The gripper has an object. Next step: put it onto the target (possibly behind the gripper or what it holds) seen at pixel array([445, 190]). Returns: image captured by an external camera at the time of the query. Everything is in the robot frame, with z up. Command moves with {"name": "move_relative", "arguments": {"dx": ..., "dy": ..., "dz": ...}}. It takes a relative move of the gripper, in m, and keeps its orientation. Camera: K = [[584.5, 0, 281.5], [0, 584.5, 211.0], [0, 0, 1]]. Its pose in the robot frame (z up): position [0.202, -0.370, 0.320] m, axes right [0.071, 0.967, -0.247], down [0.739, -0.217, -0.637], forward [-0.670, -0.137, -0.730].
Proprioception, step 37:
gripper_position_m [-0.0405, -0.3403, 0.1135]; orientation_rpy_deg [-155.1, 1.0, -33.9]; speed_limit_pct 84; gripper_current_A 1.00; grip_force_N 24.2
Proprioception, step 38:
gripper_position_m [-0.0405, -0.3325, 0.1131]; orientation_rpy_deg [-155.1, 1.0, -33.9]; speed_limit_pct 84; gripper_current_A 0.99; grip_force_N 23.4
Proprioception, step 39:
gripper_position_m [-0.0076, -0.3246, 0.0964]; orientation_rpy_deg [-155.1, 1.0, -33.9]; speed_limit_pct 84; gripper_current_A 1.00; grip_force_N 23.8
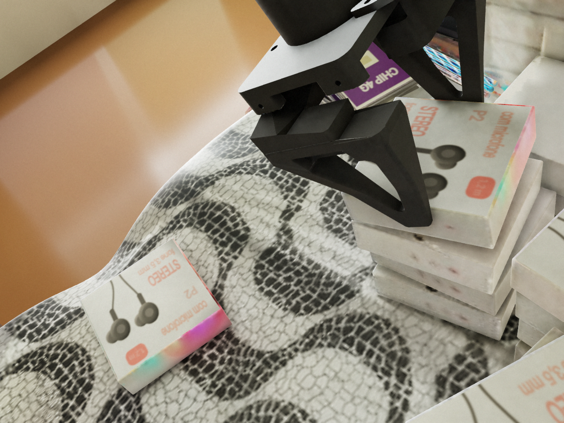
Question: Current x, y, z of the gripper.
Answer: [-0.0076, -0.3246, 0.0964]
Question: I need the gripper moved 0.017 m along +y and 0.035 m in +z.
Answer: {"name": "move_relative", "arguments": {"dx": 0.0000, "dy": 0.0170, "dz": 0.0350}}
